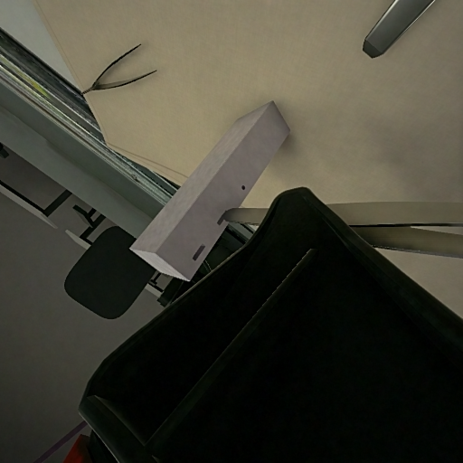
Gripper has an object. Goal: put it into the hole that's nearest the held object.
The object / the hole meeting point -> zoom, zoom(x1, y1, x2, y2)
zoom(180, 160, 280, 260)
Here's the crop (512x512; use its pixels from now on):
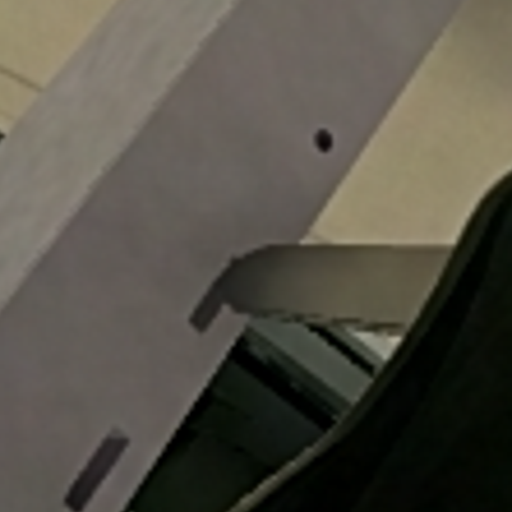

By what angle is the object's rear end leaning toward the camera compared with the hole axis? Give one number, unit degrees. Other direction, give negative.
2

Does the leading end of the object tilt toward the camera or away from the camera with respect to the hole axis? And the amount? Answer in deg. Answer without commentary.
away, 2°

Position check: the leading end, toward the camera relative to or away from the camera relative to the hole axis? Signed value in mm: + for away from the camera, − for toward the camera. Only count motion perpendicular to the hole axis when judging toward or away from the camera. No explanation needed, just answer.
-3

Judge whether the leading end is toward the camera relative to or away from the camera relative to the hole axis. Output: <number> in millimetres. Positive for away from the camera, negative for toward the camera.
-3

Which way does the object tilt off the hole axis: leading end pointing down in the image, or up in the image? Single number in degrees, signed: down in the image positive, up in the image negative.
-5

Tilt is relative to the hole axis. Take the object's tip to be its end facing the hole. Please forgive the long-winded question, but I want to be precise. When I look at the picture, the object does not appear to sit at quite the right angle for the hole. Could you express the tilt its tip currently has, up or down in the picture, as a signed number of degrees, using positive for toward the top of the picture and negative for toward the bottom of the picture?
+5°
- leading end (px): (228,276)
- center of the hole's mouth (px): (217,294)
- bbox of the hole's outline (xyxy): [186, 252, 248, 337]
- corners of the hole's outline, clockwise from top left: (233,252), (248,269), (202,337), (186,320)
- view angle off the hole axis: 37°
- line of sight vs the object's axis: 35°
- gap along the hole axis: 6 mm
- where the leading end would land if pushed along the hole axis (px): (195,279)
